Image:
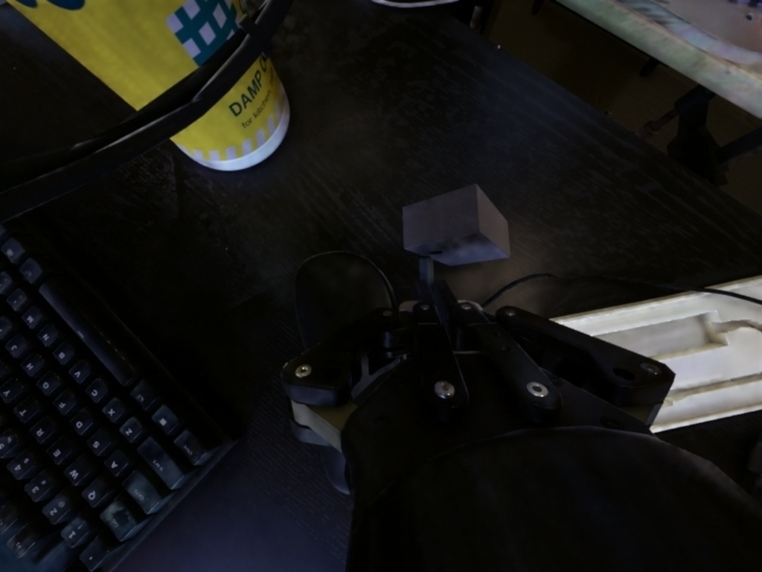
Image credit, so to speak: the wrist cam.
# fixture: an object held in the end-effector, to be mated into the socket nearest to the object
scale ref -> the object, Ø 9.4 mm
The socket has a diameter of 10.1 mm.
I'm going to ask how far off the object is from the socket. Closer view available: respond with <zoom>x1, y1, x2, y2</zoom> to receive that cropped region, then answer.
<zoom>370, 200, 470, 300</zoom>
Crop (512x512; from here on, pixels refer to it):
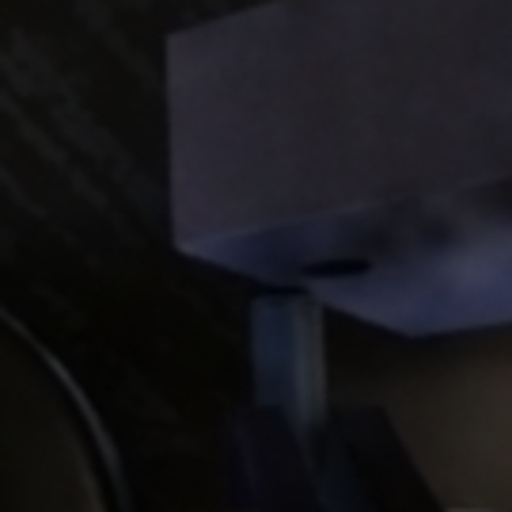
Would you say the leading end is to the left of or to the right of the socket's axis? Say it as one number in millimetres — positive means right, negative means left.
-6.9
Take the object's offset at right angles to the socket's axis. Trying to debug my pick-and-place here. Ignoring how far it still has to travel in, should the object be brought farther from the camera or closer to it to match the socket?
Farther
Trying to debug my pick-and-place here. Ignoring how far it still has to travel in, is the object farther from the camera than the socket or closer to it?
Closer
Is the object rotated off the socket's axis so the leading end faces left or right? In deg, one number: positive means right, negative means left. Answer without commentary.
0
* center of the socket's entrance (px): [335, 268]
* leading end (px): [284, 288]
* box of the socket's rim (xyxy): [298, 259, 374, 277]
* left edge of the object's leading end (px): [252, 290]
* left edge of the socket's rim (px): [297, 271]
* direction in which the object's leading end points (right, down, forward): [-0.03, -0.99, 0.11]
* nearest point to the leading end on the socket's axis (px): [336, 290]
